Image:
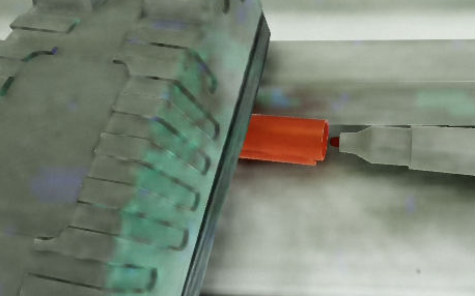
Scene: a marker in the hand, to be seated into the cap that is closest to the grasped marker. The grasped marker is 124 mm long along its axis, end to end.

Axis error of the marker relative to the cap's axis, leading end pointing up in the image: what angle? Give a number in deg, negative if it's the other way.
-1
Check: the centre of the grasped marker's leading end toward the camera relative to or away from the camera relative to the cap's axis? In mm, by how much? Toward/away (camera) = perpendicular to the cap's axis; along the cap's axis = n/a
Hard to tell from this view: somewhere between 9.0 mm toward and 4.0 mm away. I'd look again from closer, or from another side.
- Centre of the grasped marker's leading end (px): (329, 141)
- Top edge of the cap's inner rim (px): (326, 121)
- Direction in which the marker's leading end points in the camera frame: [-0.99, -0.06, 0.15]
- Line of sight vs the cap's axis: 82°
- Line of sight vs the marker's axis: 83°
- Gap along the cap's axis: 2.2 mm
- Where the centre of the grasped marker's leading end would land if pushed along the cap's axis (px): (323, 140)
